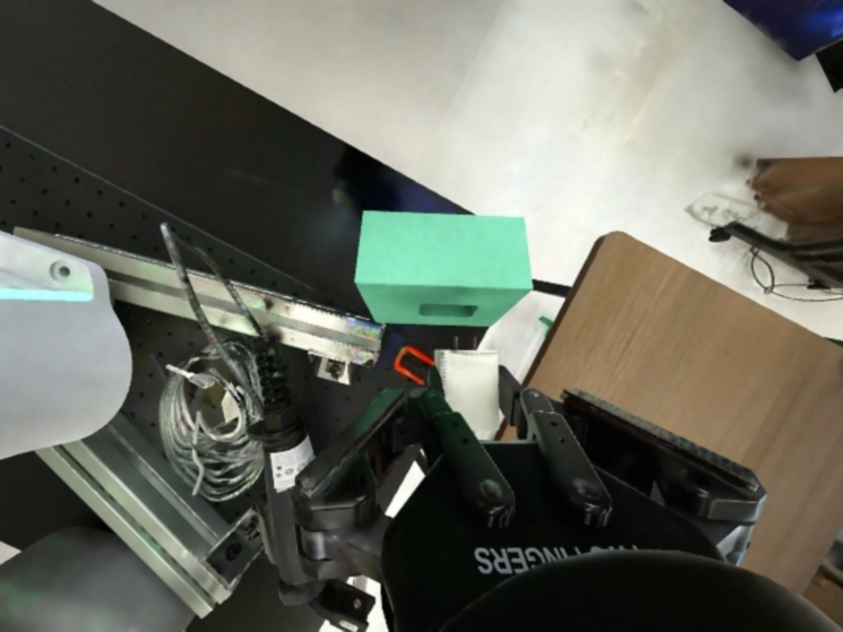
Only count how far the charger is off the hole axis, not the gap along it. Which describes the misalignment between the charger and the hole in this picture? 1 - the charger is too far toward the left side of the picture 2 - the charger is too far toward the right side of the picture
2
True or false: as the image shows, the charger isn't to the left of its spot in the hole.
True
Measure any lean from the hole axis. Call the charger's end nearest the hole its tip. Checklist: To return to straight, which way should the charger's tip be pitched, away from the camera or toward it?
The tip should be pitched 11° away from the camera.
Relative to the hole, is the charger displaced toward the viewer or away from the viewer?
Toward the viewer
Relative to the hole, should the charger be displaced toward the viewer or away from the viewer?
Away from the viewer
